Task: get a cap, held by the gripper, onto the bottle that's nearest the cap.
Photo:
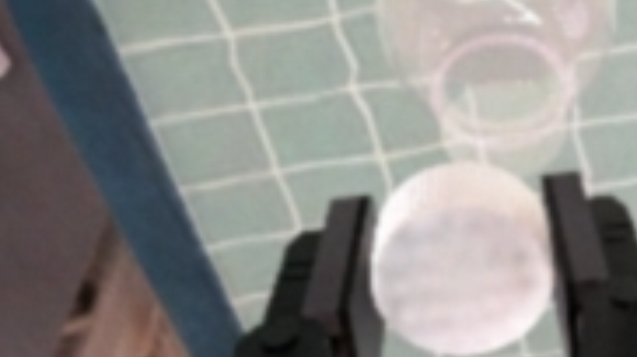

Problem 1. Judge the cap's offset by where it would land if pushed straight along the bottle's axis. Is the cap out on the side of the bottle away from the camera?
No
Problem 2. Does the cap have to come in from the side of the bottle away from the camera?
No
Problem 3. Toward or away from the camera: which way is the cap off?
Toward the camera
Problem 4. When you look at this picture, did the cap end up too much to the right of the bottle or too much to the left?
left
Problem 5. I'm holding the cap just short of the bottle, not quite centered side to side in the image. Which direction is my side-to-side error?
Leftward.
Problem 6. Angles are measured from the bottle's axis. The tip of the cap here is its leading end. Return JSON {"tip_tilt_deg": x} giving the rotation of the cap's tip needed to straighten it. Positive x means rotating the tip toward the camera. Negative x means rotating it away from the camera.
{"tip_tilt_deg": 13}
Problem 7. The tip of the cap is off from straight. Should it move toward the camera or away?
toward
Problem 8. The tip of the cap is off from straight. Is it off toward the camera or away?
away
